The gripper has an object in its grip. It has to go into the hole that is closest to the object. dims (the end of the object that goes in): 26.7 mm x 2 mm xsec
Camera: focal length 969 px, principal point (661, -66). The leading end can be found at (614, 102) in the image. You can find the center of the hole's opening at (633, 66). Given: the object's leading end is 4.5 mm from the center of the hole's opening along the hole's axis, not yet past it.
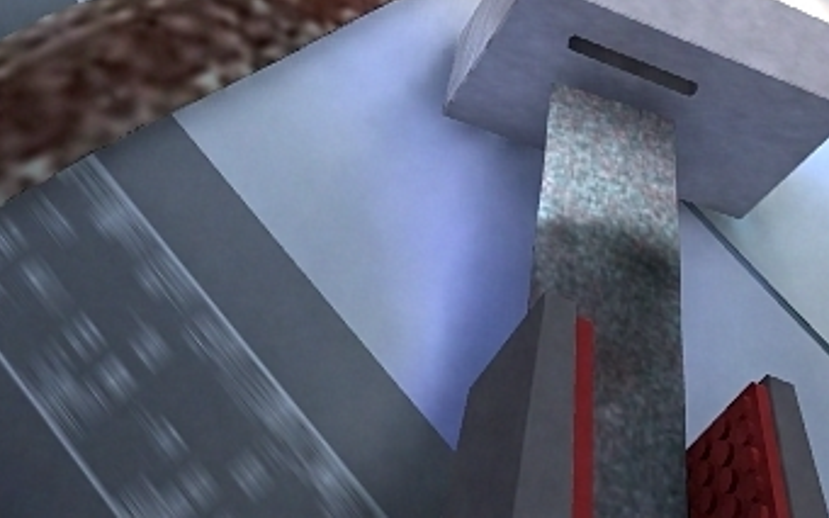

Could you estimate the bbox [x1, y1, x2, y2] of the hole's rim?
[567, 37, 698, 94]

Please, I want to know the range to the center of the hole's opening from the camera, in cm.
19.3 cm

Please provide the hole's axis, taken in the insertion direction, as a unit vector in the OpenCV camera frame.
[0.01, -0.64, 0.77]

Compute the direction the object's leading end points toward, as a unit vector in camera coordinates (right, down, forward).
[-0.01, -0.59, 0.81]

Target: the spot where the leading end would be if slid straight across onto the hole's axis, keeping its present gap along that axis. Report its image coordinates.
(633, 83)

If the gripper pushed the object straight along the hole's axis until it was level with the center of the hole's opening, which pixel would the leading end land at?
(615, 84)

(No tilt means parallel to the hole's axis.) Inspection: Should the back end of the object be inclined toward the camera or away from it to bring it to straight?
The back end should be inclined 3.4° away from the camera.

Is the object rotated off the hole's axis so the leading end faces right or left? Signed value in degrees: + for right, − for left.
-1.1

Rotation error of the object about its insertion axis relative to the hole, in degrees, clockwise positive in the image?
-4.0

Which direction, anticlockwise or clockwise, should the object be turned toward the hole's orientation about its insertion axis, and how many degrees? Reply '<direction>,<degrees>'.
clockwise,4.0

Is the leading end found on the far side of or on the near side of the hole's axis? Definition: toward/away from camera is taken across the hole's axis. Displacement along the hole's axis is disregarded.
Far side

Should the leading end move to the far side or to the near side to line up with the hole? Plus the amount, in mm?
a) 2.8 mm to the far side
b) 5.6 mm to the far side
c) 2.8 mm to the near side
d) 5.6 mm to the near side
d

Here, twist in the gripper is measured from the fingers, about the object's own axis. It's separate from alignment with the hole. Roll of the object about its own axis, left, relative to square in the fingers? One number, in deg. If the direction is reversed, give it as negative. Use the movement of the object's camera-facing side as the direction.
6.4
